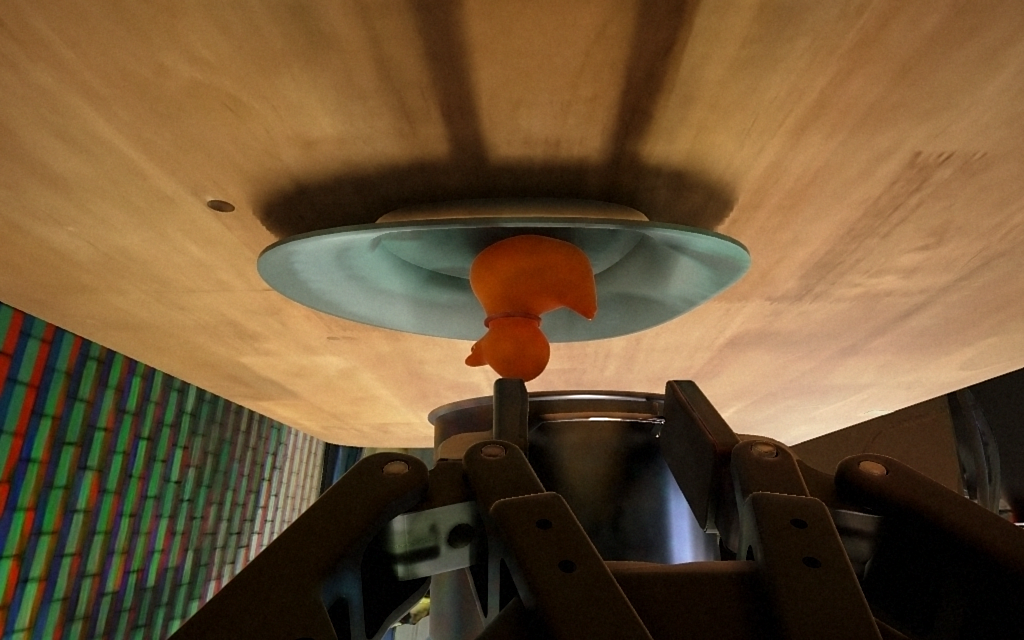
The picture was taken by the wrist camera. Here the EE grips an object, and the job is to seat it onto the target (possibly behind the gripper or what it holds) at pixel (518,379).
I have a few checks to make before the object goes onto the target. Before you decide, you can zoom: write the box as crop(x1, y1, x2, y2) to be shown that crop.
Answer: crop(320, 140, 820, 640)
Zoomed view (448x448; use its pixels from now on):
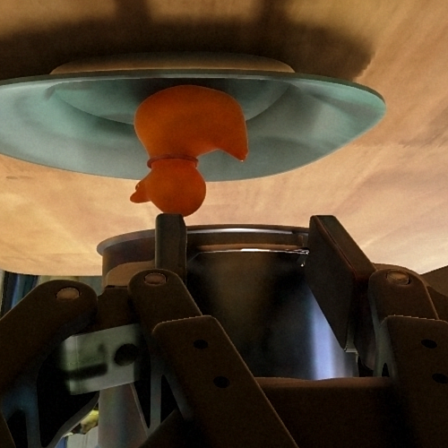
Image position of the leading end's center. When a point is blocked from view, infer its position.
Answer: [222, 247]
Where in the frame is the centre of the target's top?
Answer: [178, 214]
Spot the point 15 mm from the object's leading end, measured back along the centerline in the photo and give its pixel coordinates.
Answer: [223, 287]
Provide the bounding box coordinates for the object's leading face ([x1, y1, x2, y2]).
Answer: [96, 222, 352, 264]
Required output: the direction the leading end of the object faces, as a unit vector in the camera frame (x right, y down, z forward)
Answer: [-0.01, -0.95, 0.30]
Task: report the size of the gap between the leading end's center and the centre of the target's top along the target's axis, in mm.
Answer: 15.2
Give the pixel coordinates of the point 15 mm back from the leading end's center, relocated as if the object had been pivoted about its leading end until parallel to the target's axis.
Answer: [223, 287]
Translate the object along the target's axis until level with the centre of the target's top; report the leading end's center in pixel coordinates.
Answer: [221, 208]
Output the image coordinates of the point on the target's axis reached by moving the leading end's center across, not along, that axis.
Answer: [178, 251]
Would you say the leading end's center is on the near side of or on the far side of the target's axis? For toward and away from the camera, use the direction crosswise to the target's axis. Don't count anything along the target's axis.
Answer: Near side
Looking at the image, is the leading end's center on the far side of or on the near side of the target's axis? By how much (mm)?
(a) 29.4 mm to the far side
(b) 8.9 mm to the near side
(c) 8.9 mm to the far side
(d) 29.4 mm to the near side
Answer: b
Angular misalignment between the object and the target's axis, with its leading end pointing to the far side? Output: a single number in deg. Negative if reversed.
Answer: -1
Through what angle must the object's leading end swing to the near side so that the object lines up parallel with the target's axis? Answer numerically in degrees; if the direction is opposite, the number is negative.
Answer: -1
